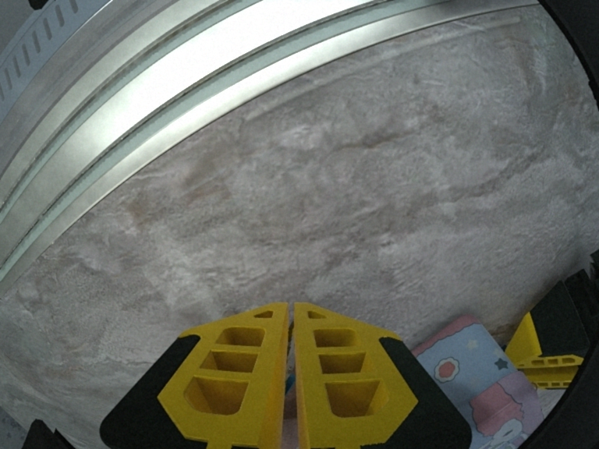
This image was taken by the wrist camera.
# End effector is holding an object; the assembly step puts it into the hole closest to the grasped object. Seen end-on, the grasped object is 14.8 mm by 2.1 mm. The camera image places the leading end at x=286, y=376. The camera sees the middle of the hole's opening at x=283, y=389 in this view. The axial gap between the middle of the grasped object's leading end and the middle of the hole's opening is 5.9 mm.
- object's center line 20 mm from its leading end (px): x=290, y=344
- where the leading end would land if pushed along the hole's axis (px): x=284, y=384
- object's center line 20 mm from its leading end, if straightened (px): x=291, y=344
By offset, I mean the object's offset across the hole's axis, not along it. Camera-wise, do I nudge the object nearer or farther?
nearer
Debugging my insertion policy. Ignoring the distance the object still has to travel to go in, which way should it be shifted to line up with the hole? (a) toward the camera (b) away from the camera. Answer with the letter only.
a
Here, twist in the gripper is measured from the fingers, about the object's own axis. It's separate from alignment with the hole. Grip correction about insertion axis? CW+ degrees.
-25°
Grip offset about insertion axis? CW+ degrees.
+25°
